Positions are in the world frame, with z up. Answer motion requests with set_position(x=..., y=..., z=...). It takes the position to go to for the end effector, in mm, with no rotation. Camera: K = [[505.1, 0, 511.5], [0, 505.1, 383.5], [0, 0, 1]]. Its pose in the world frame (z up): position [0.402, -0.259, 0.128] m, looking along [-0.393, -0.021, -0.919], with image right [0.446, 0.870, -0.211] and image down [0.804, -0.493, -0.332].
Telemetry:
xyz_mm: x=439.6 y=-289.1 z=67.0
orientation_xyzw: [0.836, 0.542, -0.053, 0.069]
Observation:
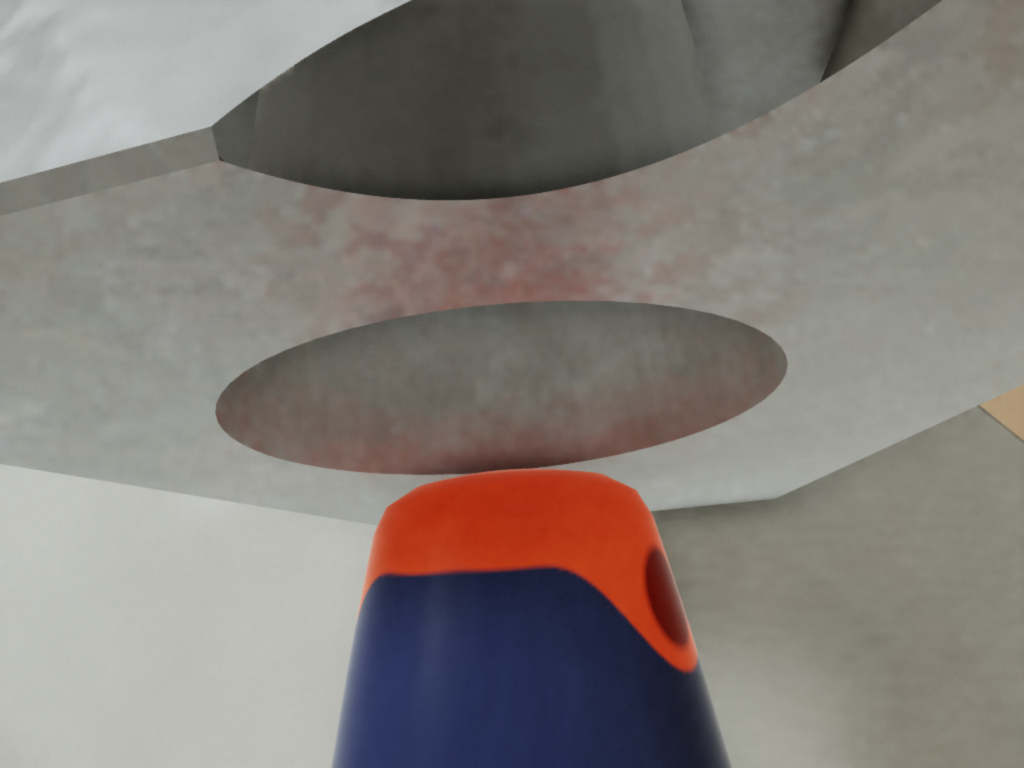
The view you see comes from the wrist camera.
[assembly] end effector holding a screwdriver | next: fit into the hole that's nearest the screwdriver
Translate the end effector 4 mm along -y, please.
set_position(x=439.6, y=-293.1, z=67.0)
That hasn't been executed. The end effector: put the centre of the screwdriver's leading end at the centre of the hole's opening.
set_position(x=438.5, y=-286.2, z=79.2)
